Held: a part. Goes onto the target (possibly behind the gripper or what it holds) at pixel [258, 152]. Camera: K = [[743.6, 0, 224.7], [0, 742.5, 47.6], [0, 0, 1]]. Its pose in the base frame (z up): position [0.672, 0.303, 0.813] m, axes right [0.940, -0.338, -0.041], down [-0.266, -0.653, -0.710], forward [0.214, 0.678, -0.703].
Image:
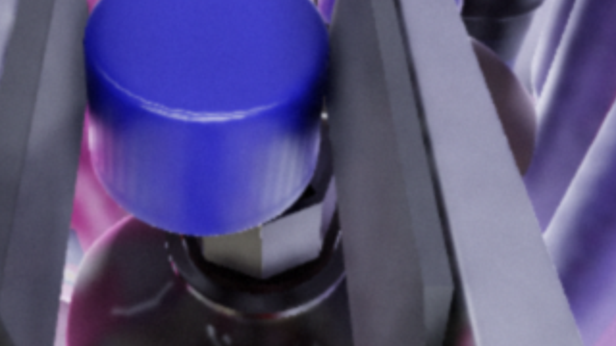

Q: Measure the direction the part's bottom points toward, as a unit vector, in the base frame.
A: [-0.08, 0.00, -1.00]
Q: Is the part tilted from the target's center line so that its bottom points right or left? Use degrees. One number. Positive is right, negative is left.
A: -5
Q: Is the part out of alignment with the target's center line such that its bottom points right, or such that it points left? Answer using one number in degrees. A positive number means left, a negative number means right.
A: +5
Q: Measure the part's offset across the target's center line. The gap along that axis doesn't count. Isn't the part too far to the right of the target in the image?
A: No
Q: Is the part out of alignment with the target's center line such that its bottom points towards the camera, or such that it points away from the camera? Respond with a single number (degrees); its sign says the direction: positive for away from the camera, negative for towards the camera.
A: -1
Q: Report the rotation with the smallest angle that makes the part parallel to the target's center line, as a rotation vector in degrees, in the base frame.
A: [0, -5, 0]
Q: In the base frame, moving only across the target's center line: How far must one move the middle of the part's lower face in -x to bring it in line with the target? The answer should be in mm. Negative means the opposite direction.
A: -8
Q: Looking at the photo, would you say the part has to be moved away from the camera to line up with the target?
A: Yes
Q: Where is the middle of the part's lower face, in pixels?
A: (204, 139)
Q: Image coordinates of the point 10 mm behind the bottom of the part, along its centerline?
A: (206, 84)
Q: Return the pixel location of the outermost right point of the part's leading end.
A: (316, 139)
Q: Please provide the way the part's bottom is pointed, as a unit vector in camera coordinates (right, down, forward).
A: [-0.04, 0.73, 0.68]
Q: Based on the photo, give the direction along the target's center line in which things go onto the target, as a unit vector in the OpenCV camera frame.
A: [0.04, 0.71, 0.70]
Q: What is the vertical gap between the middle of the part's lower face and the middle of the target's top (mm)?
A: 10
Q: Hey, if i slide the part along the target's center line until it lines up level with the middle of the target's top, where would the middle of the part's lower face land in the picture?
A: (209, 186)
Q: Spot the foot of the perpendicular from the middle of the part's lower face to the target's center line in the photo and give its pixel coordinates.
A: (258, 104)
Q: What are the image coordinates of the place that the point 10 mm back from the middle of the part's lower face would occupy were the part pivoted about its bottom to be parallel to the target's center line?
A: (199, 85)
